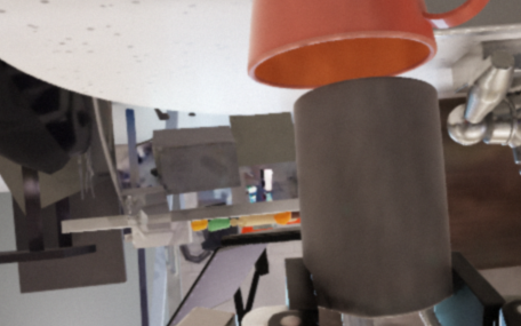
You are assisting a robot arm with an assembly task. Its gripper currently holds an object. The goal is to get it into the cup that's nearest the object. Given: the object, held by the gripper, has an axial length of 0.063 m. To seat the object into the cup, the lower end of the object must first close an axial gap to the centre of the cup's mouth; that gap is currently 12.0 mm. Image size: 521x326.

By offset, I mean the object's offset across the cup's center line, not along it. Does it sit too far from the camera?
No.

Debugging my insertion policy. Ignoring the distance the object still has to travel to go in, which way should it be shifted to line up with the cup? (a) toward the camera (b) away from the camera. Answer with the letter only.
b

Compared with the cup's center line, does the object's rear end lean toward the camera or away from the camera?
Toward

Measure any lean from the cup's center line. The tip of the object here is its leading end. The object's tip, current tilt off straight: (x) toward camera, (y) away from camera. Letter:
y
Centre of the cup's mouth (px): [341, 66]
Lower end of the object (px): [363, 100]
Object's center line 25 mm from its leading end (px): [370, 182]
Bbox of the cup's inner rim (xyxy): [255, 38, 429, 88]
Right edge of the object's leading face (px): [436, 93]
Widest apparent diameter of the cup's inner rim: 176 px
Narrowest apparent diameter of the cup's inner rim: 46 px
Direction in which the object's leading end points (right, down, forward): [-0.06, -0.99, 0.13]
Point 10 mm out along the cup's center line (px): [344, 98]
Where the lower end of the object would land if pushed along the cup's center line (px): [360, 61]
